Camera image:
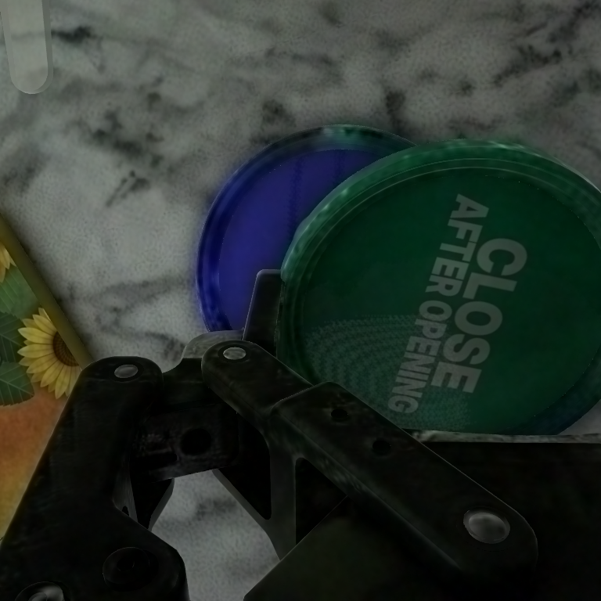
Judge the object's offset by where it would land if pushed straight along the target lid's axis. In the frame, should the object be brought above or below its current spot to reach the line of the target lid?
Above

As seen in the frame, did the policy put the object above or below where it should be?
Below

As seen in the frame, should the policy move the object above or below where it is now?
Above

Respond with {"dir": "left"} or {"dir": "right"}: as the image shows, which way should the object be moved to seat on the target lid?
{"dir": "left"}

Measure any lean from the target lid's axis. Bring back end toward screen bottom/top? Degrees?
Toward screen top, 28°

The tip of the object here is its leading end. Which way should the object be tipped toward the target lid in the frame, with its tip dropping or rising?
dropping

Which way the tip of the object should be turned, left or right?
It should be turned to the right.

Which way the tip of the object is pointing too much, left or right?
It points too much to the left.
